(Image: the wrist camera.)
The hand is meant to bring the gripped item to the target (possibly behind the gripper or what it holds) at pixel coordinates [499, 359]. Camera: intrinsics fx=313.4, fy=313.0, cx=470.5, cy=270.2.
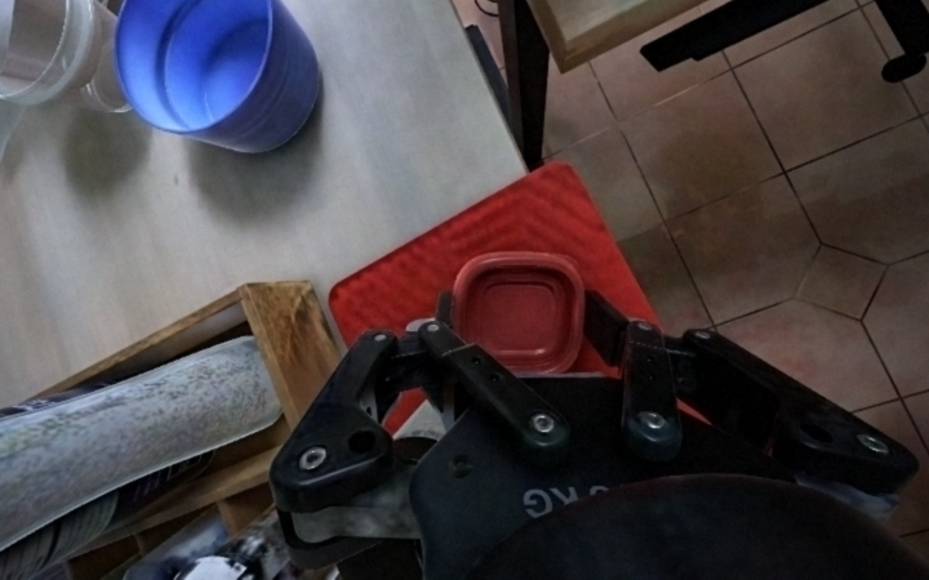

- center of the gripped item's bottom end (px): (518, 312)
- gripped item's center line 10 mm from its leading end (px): (522, 318)
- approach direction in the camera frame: [0.18, 0.00, 0.98]
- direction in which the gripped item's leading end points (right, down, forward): [-0.05, -0.15, 0.99]
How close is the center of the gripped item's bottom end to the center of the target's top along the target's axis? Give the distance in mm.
Hard to tell at this size: roughly 10 to 31 mm. A closer look would settle it.
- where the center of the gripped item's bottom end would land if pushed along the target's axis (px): (519, 308)
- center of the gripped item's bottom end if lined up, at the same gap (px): (496, 370)
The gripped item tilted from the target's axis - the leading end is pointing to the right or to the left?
left
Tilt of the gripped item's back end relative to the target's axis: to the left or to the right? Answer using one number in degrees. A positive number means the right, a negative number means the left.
+13
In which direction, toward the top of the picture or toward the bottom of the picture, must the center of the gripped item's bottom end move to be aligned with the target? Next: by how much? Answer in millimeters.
down, 31.5 mm
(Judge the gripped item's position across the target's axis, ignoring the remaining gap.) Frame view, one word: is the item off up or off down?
up
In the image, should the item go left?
Yes
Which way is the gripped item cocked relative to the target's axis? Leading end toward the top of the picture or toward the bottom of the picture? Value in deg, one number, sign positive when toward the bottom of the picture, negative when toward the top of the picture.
-9
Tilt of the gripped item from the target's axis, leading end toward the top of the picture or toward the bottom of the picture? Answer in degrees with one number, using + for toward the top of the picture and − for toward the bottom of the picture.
+9
